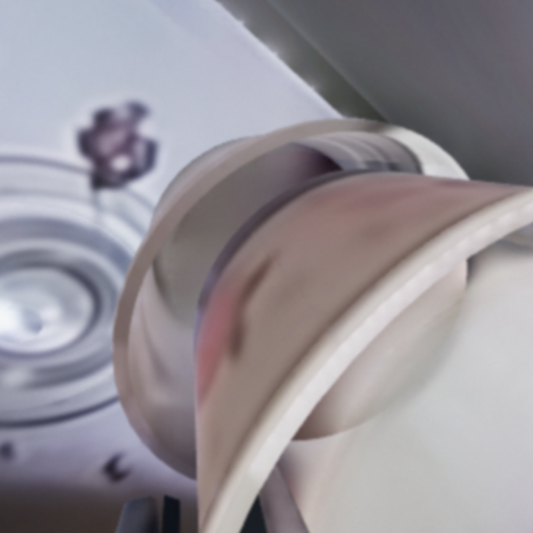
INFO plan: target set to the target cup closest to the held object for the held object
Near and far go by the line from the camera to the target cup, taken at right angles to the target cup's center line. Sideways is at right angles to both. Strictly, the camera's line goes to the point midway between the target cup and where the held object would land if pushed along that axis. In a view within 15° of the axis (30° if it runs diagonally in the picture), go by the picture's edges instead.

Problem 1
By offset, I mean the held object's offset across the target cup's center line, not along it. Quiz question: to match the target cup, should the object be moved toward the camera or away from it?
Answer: Away from it

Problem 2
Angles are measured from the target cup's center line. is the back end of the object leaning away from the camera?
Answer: yes

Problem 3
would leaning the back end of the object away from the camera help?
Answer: no

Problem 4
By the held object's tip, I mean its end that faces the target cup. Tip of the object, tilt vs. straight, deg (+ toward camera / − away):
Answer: 2°

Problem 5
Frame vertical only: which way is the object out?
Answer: Toward the top

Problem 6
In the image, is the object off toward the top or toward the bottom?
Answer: Top

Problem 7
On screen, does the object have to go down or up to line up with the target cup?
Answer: Down
